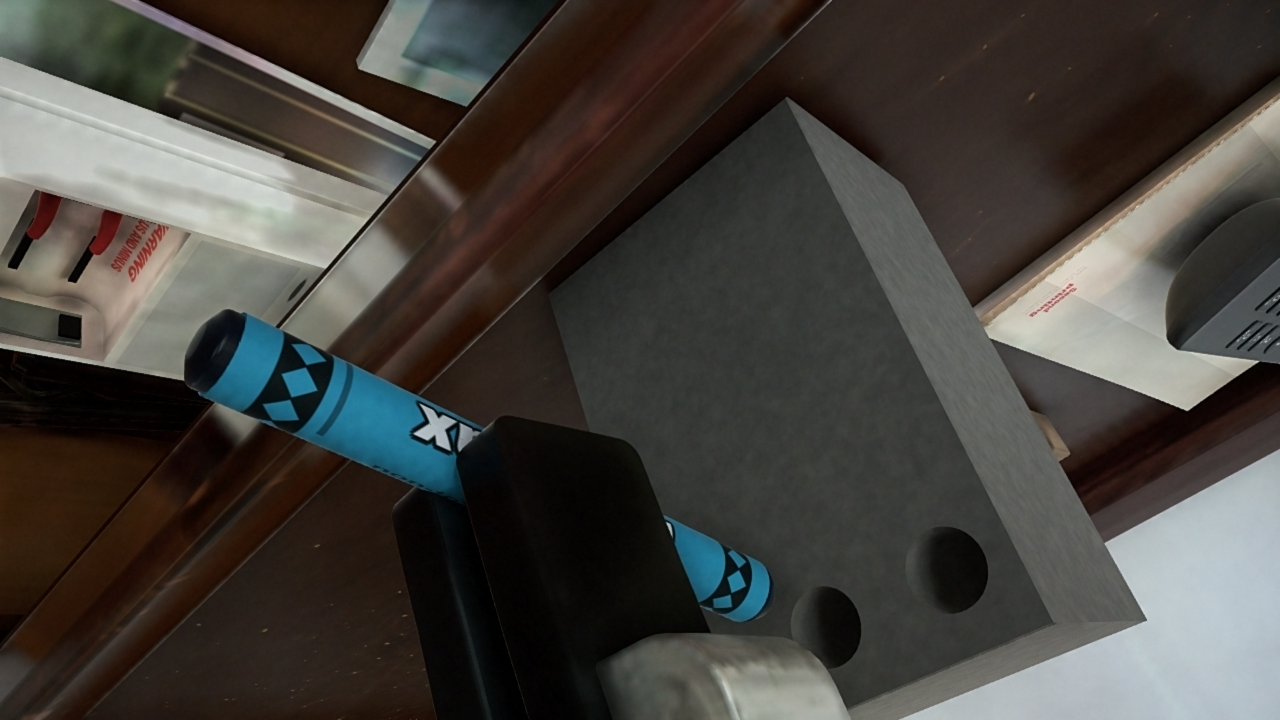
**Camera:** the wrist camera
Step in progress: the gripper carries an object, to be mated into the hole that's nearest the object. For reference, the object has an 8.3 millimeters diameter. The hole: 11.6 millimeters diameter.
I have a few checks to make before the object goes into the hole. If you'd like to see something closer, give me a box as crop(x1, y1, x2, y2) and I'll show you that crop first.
crop(640, 410, 950, 720)
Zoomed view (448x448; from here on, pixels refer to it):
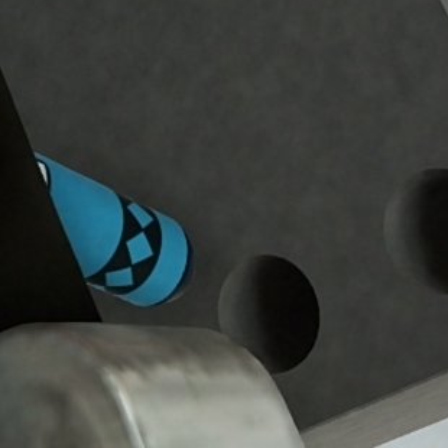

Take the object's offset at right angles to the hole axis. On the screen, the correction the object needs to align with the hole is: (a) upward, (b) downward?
(b) downward

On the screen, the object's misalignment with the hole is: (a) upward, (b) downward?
(a) upward

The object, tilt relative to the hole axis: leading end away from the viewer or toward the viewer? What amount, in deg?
toward, 8°

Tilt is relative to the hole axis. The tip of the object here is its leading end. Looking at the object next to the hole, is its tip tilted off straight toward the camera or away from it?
Its tip is tilted off toward the camera.

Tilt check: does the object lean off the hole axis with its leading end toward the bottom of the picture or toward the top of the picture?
down

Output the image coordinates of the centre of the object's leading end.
[173, 270]

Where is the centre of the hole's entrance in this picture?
[267, 313]

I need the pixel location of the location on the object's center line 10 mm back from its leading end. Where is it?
[99, 236]

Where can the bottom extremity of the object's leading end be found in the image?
[167, 308]

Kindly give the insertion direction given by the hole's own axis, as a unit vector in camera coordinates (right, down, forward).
[0.64, 0.19, 0.74]

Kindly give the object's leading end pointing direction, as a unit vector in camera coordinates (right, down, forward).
[0.71, 0.43, 0.55]

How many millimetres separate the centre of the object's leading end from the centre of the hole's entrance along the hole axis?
17.8 mm

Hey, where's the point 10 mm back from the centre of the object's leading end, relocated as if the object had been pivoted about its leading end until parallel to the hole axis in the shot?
[109, 268]

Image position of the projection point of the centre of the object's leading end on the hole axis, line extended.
[170, 316]

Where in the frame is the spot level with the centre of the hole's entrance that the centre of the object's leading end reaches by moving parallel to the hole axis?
[269, 271]
